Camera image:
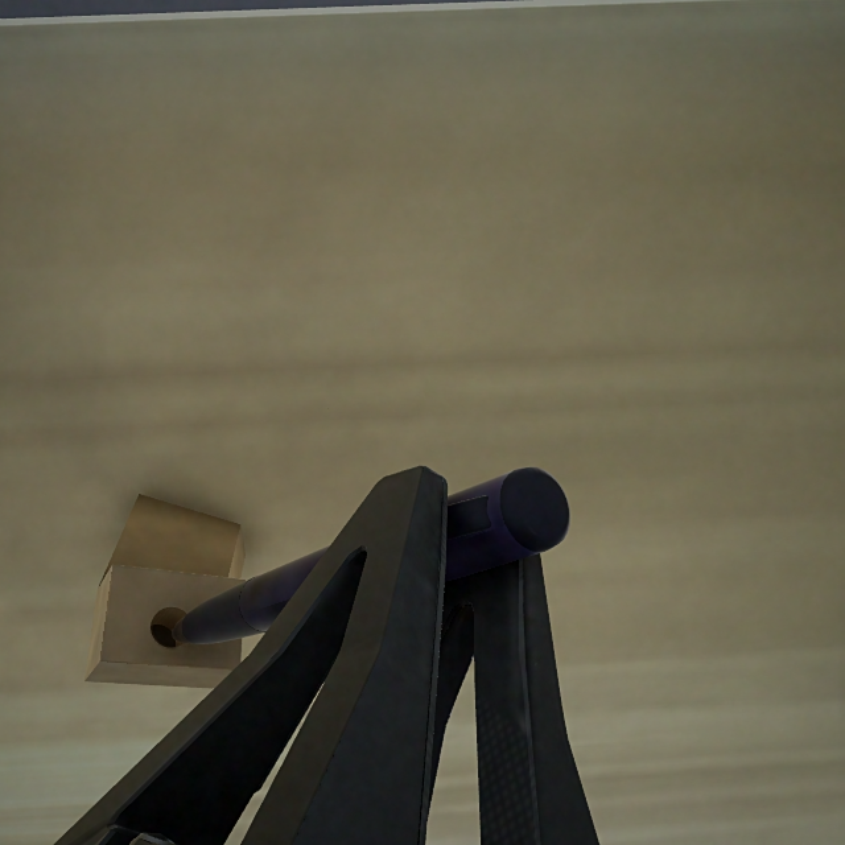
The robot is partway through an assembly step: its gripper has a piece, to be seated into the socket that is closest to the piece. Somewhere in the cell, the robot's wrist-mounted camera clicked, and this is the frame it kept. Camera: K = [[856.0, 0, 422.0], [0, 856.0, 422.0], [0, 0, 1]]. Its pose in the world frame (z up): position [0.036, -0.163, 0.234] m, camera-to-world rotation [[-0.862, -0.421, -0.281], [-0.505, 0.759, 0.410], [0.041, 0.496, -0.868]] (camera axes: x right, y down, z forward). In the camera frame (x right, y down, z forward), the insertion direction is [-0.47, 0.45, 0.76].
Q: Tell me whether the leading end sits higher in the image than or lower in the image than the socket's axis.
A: Lower
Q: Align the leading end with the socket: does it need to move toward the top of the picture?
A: Yes
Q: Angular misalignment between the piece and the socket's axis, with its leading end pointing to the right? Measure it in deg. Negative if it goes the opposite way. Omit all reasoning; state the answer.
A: -9.5
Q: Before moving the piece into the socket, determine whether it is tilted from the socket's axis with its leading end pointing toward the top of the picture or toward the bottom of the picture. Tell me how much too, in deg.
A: 5.4° up
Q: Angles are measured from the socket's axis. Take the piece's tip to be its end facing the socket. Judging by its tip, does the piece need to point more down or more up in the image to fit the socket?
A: down
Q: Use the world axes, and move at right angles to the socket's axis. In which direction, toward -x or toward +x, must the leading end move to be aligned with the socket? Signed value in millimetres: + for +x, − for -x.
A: 2.2
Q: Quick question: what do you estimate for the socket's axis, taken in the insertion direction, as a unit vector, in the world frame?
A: [0.00, 0.89, -0.46]
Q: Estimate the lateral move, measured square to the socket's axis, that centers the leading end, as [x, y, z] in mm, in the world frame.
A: [2.2, -0.5, -0.9]
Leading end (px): (178, 633)
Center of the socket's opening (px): (171, 627)
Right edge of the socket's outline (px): (191, 630)
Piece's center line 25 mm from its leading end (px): (220, 618)
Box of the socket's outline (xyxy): [150, 606, 192, 647]
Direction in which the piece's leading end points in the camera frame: [-0.60, 0.32, 0.73]
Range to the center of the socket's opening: 23.5 cm
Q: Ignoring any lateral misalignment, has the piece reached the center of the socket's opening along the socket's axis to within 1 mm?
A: Yes
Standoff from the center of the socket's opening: 0.4 mm
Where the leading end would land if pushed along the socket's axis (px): (178, 633)
